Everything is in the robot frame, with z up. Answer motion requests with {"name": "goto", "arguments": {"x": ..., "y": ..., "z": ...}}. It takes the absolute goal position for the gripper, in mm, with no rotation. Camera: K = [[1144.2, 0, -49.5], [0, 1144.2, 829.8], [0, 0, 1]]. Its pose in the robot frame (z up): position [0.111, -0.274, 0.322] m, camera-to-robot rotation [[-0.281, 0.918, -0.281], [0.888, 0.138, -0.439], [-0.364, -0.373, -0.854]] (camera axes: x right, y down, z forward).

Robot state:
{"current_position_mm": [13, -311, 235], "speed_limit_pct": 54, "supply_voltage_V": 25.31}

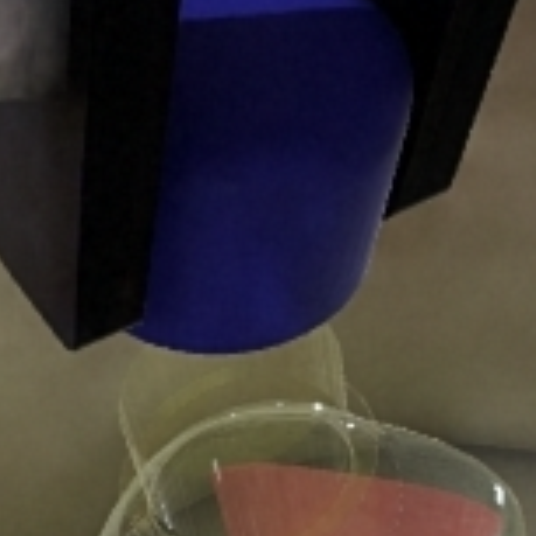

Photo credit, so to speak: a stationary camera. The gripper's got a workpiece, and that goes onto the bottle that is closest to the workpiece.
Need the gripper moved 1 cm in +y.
{"name": "goto", "arguments": {"x": 13, "y": -301, "z": 235}}
